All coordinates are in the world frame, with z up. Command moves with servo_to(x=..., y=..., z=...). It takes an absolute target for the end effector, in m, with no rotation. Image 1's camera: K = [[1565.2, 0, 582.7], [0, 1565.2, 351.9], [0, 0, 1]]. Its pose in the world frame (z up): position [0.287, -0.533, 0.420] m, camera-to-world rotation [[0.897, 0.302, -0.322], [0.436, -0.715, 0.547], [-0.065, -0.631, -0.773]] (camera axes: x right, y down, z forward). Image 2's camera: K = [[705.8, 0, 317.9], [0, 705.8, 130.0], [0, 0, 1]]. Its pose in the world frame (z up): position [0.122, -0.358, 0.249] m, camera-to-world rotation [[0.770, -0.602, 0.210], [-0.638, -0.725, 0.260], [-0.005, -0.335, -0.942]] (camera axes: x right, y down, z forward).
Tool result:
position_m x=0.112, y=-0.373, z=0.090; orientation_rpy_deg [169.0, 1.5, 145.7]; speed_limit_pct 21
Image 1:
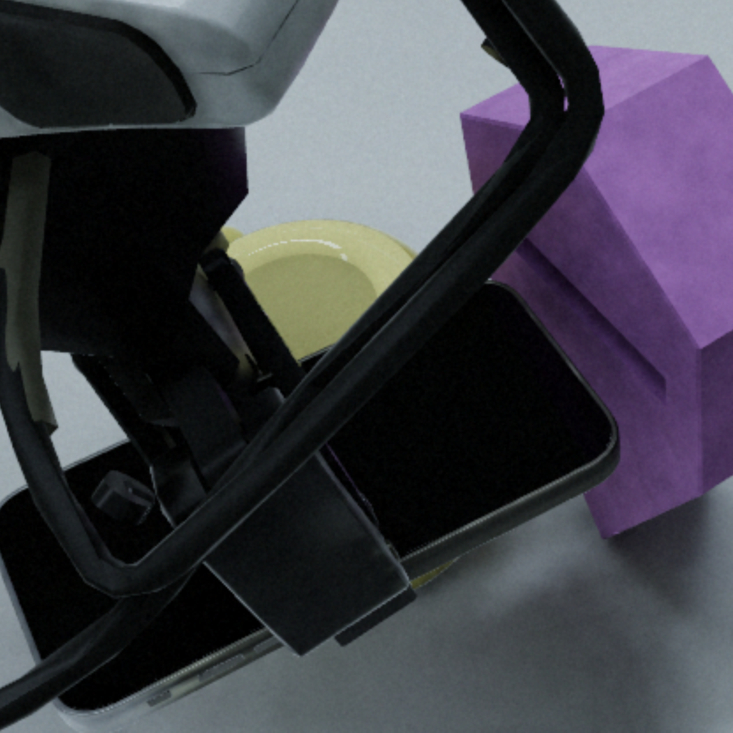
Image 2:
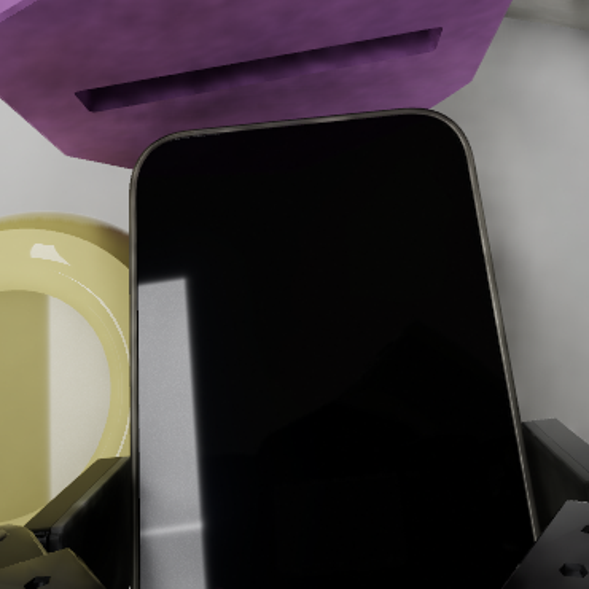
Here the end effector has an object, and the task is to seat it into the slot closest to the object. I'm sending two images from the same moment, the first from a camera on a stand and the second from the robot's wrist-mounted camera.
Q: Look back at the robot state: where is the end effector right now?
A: x=0.112, y=-0.373, z=0.090
